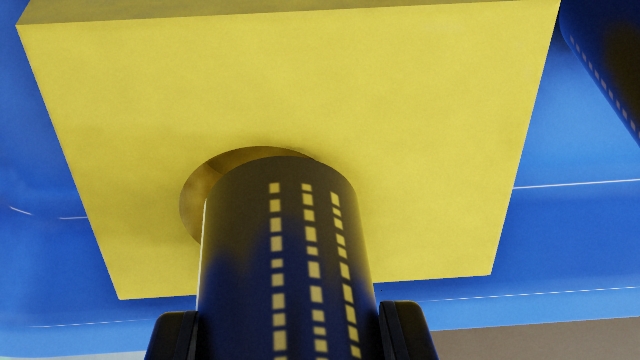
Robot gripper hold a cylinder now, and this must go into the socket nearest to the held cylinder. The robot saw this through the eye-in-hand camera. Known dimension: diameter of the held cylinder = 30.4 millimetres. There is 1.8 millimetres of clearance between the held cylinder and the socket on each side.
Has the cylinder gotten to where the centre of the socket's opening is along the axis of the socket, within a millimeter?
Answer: No
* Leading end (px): [281, 211]
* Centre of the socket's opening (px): [262, 209]
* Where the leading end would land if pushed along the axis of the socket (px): [281, 195]
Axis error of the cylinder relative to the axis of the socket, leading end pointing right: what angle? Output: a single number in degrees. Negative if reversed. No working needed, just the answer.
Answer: 0
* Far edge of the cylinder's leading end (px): [282, 261]
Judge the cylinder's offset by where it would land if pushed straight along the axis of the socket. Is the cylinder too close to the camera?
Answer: Yes.
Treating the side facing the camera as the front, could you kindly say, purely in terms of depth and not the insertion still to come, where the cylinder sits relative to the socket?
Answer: In front of it
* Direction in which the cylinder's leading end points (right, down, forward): [-0.08, -0.67, 0.73]
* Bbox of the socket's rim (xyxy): [179, 145, 343, 263]
